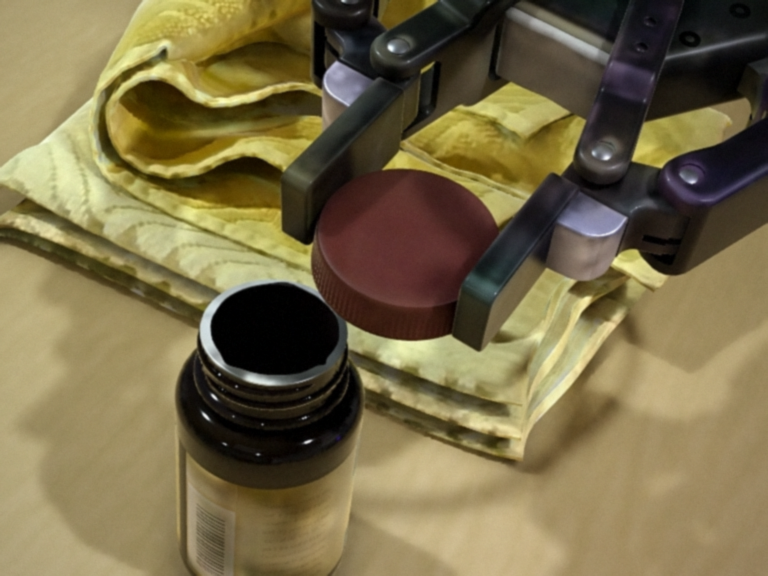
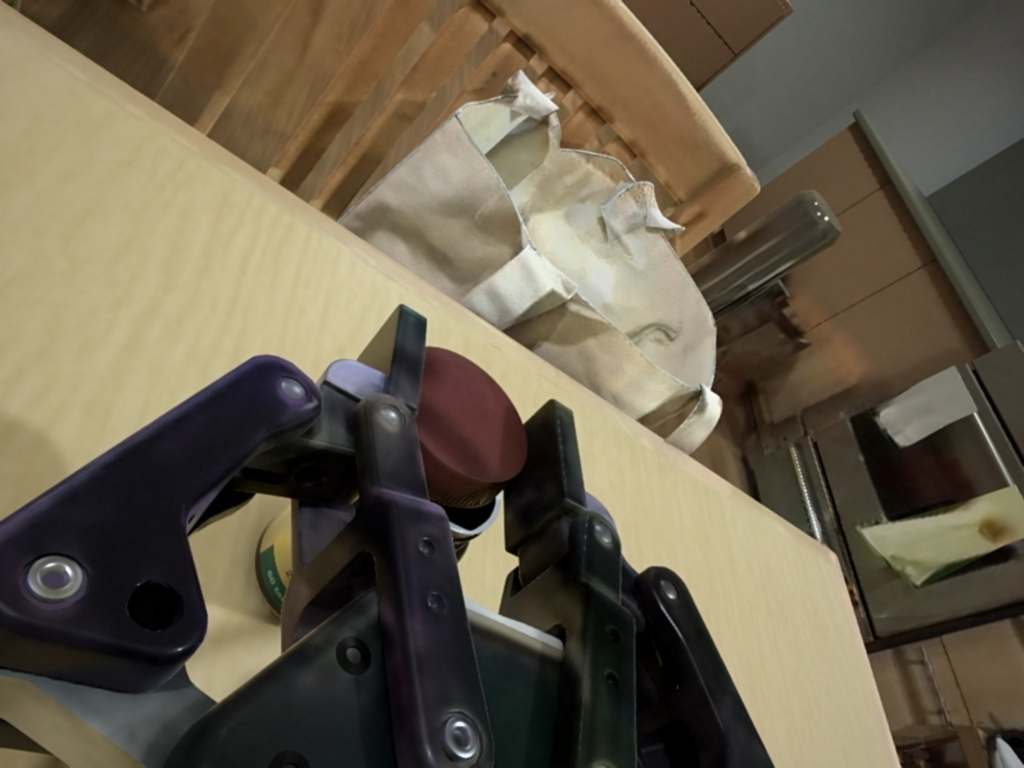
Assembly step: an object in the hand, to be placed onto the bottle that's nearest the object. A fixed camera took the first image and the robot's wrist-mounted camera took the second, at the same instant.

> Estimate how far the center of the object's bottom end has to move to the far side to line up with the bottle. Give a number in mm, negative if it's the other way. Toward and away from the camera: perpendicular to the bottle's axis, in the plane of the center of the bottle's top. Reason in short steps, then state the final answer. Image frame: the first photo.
The first photo: leading end at (404, 266), bottle at (274, 329)
The second photo: leading end at (439, 434), bottle at (458, 477)
Let g be the gap along the axis, d the offset away from the first photo's camera, and s the offset to the right in the first photo
s ≈ 28.1 mm
In the first photo it looks 15.6 mm out along the axis: 0.7 g + 0.71 d - 0.05 s = 15.6
In the second photo it looks 1.5 mm out along the axis: 0.74 g - 0.25 d - 0.63 s = 1.5
Solving: g = 25.5 mm, d = -1.2 mm
=> +1.2

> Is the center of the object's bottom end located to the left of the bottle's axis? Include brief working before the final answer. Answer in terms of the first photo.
Leading end at (404, 266), bottle at (274, 329)
Gap along the axis ≈ 25.6 mm
Pushed straight on, it lands at (392, 345)
Its miss has a component of 118.9 px right
Scale that way ≈ 4.24 px/mm
Offset = 118.9 / 4.24 = 28.0 mm
=> No

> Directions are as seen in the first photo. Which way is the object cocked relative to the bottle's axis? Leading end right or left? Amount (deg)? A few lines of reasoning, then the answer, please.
Leading end at (404, 266)
10 mm back along its center line: (409, 236)
If it were straight, that would be at (409, 232)
The difference has a component of 0.0 px right
At about 4.62 px/mm, that's 0.0 / 4.62 = 0.0 mm
Its tail end leans asin(0.0 / 10) = 0° that way
=> 0 degrees

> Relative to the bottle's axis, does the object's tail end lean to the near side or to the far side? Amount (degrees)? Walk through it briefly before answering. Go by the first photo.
Leading end at (404, 266)
10 mm back along its center line: (409, 236)
If it were straight, that would be at (409, 232)
The difference has a component of 4.1 px to the near side
At about 3.01 px/mm, that's 4.1 / 3.01 = 1.4 mm
Its tail end leans asin(1.4 / 10) = 8° that way, so its leading end points to the far side
=> Near side, 8 degrees
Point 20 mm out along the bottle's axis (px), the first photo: (278, 266)
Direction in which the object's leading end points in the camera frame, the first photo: [-0.09, 0.62, 0.78]
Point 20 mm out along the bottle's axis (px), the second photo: (502, 450)
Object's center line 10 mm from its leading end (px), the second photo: (463, 412)
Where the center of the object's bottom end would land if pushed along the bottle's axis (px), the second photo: (381, 474)

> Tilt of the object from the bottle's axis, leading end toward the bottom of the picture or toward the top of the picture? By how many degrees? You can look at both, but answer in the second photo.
Down, 7 degrees

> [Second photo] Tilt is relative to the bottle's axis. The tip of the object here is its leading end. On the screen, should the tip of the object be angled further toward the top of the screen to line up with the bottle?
Yes

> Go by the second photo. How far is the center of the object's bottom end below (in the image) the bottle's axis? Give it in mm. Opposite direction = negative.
-12.6

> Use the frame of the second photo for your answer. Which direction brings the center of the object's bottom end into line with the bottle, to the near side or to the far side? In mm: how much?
Far side, 25.1 mm

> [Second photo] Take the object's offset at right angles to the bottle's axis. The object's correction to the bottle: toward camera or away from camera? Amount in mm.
Away from camera, 25.1 mm.
